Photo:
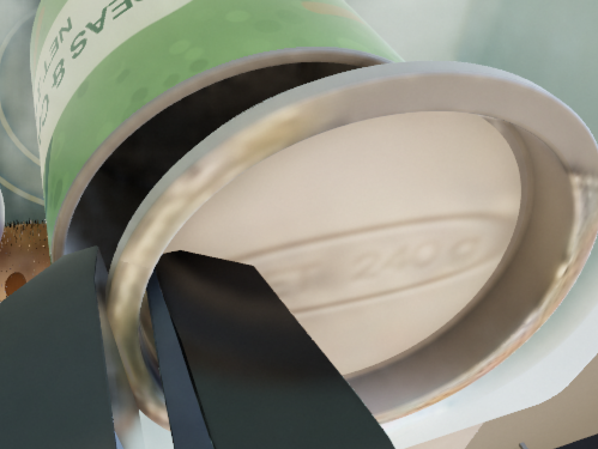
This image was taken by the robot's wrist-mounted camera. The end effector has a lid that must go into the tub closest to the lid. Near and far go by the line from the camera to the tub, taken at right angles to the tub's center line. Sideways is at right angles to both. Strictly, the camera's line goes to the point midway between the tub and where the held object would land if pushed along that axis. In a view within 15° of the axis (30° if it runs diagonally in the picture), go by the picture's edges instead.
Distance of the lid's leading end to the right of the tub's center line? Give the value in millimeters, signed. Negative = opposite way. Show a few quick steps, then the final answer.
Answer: Leading end at (332, 266), tub at (267, 250)
Gap along the axis ≈ 7.7 mm
Pushed straight in, it lands at (312, 230)
Its miss has a component of 48.7 px to the right
Scale that way ≈ 6.66 px/mm
Offset = 48.7 / 6.66 = 7.3 mm
Answer: 7.3
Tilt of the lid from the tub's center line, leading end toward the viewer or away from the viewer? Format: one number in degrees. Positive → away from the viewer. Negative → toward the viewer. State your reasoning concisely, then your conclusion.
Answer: Leading end at (332, 266)
10 mm back along its center line: (358, 317)
If it were straight, that would be at (363, 320)
The difference has a component of 4.9 px toward the viewer
At about 3.82 px/mm, that's 4.9 / 3.82 = 1.3 mm
Its rear end leans asin(1.3 / 10) = 7° that way, so its leading end points away from the viewer
Answer: 7
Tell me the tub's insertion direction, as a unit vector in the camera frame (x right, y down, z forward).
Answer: [-0.30, -0.73, 0.62]
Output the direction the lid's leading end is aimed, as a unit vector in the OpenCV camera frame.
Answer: [-0.21, -0.68, 0.70]
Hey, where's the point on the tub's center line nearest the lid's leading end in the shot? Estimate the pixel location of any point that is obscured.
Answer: (285, 287)
